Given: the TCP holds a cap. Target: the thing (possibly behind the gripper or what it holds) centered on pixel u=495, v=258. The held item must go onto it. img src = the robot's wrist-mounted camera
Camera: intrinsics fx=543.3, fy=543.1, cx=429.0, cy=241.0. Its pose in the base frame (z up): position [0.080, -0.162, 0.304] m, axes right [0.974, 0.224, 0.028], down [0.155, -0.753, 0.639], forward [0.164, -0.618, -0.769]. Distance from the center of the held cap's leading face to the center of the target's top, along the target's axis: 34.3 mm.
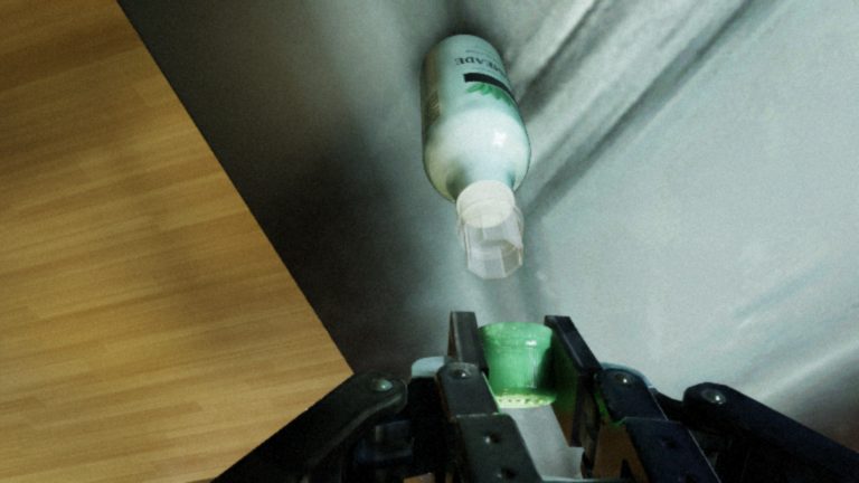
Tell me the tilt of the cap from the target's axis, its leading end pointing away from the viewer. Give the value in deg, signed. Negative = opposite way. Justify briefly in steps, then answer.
If it were straight, the cap would be seen about 50° from end-on
It's seen about 74° from end-on
Its rear end leans 74 - 50 = 24° away from the viewer, so its leading end points toward the viewer
Answer: -24

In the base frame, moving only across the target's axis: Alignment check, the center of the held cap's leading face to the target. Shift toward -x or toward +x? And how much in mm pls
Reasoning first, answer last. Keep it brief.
Move to the right ≈ -0.5 mm, along [0.91, 0.42, 0.00]
Move away from the viewer ≈ -0.3 mm, along [0.42, -0.91, 0.00]
x: -0.5 × 0.91 + -0.3 × 0.42 = -0.6 mm
Answer: -x, 0.6 mm

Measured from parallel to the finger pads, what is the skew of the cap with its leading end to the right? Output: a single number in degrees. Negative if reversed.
-1

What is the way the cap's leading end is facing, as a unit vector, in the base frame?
[-0.06, 0.41, -0.91]

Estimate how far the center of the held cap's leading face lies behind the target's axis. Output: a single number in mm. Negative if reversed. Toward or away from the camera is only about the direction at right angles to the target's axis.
0.3

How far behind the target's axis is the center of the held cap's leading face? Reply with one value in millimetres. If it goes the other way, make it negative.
0.3

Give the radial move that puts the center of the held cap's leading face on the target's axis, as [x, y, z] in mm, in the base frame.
[-0.6, 0.0, 0.0]

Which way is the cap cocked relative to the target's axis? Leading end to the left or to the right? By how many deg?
right, 7 deg

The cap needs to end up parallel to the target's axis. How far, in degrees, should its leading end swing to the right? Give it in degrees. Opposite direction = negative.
-7
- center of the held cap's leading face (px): (510, 334)
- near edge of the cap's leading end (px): (506, 321)
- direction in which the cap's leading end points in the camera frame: [0.01, -0.90, 0.44]
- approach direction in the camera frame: [-0.03, -0.64, 0.77]
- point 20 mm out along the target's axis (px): (502, 299)
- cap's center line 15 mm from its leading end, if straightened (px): (518, 375)
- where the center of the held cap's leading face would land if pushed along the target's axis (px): (496, 258)
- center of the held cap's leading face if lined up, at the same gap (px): (508, 333)
